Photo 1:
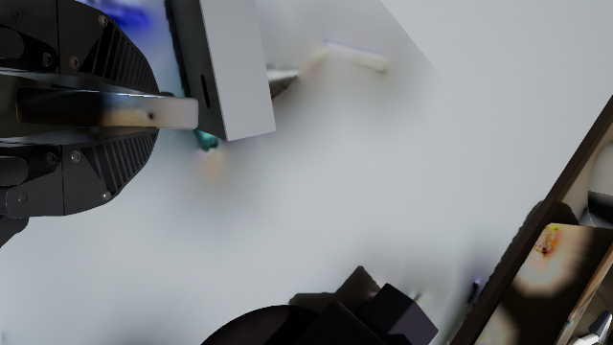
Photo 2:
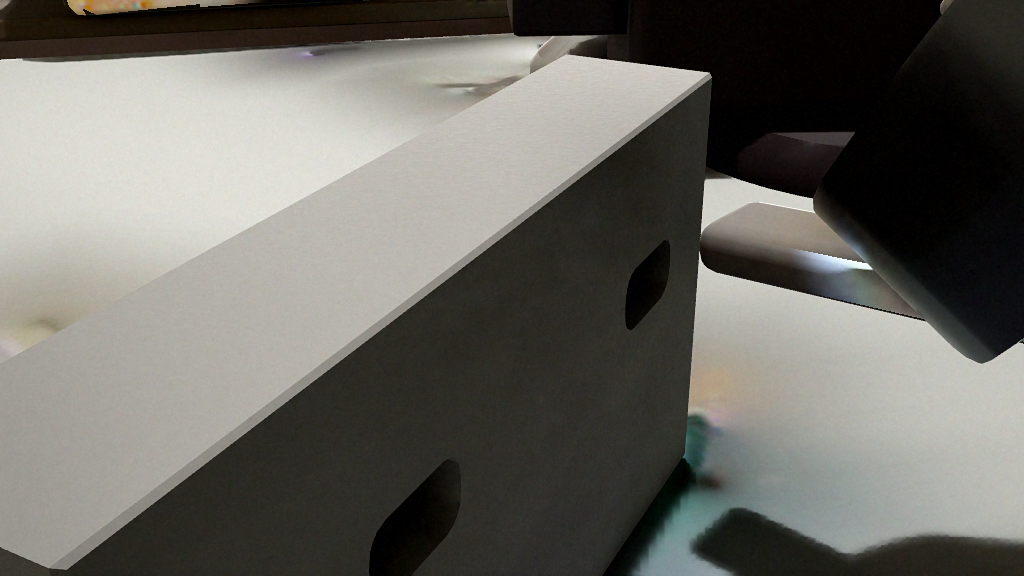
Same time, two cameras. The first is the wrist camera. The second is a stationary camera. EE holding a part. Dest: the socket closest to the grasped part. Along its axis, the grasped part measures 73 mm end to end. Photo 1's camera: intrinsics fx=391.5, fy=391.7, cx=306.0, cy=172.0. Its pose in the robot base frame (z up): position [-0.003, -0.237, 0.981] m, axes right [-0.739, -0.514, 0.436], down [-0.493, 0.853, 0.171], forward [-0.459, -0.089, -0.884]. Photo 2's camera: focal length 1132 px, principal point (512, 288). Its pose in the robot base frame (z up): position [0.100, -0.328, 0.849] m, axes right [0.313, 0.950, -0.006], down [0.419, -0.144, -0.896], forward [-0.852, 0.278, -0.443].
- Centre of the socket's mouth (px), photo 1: (205, 91)
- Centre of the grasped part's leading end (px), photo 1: (197, 114)
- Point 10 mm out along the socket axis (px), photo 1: (185, 94)
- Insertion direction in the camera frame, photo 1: [0.89, -0.23, 0.39]
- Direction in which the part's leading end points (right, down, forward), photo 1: [0.86, -0.03, 0.51]
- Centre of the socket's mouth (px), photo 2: (648, 284)
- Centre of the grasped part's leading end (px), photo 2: (720, 232)
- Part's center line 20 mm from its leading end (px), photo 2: (846, 258)
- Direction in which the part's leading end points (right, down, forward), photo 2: [-0.75, -0.21, 0.63]
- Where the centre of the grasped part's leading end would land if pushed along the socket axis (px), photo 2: (675, 224)
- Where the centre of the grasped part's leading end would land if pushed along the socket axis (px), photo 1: (211, 111)
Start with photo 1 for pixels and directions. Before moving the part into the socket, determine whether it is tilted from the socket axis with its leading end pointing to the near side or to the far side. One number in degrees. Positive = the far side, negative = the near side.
6
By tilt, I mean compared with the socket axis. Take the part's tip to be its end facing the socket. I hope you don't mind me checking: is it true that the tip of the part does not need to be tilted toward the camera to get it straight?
No
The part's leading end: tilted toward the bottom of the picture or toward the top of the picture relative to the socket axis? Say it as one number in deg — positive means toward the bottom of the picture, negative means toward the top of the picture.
13
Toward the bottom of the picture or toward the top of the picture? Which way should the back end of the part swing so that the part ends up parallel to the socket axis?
Down
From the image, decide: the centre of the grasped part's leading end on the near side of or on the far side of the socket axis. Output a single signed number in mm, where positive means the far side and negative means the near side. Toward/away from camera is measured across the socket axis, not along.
-5.3
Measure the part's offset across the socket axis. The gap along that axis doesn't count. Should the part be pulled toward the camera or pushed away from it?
pushed
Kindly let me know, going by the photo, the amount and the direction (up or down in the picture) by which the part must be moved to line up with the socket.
Up, 10.3 mm
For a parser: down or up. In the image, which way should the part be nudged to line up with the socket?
up
